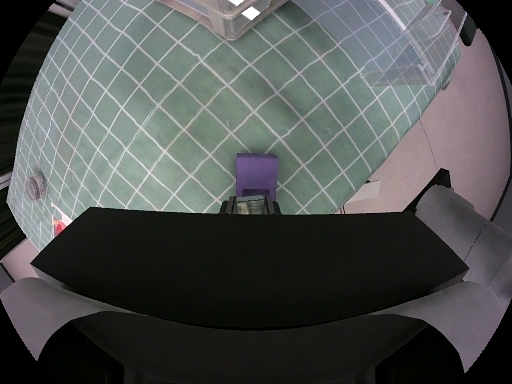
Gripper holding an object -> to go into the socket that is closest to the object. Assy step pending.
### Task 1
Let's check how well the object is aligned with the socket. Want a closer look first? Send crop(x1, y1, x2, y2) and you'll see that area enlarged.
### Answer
crop(190, 150, 290, 250)
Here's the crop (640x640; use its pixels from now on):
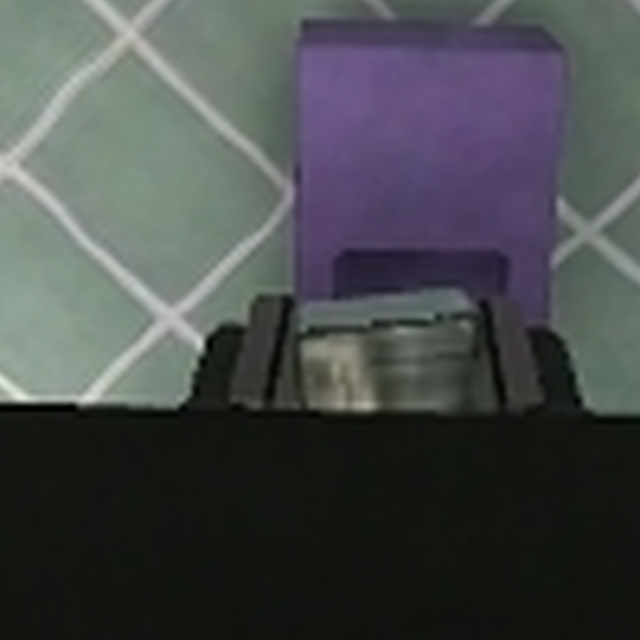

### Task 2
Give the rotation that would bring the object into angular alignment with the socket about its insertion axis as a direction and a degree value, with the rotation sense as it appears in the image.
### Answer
clockwise 7 deg

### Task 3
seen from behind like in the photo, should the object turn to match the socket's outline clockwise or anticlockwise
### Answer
clockwise

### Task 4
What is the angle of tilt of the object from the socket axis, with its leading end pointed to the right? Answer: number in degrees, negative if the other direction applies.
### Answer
-1

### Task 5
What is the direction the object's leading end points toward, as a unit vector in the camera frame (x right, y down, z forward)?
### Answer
[-0.07, -0.24, 0.97]

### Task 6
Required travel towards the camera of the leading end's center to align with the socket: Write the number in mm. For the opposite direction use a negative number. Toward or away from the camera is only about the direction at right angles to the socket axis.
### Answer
3

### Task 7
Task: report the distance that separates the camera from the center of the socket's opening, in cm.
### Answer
22.8 cm

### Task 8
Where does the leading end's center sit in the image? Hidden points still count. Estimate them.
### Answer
(387, 352)

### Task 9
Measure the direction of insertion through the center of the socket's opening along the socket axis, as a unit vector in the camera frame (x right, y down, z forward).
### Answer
[-0.07, -0.35, 0.93]

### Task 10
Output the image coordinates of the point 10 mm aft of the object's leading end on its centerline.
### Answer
(389, 370)

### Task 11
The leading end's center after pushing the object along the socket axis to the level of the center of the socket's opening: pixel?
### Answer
(384, 327)

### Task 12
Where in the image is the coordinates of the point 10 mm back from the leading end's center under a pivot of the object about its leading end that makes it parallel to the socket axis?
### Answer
(389, 377)

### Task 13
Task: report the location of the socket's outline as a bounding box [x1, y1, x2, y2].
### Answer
[331, 248, 510, 369]

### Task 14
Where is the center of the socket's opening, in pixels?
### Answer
(419, 310)

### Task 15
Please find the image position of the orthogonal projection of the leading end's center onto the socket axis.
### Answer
(423, 334)

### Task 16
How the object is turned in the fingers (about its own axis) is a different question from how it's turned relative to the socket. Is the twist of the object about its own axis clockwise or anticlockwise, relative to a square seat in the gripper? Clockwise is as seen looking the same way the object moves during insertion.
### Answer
Anticlockwise

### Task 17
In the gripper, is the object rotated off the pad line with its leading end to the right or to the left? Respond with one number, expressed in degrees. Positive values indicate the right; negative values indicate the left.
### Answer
-2

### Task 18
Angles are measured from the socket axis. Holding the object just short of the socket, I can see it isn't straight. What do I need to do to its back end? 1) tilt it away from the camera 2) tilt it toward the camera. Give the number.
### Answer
1

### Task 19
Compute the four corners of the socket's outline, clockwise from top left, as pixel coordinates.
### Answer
(333, 248), (510, 251), (501, 369), (331, 367)
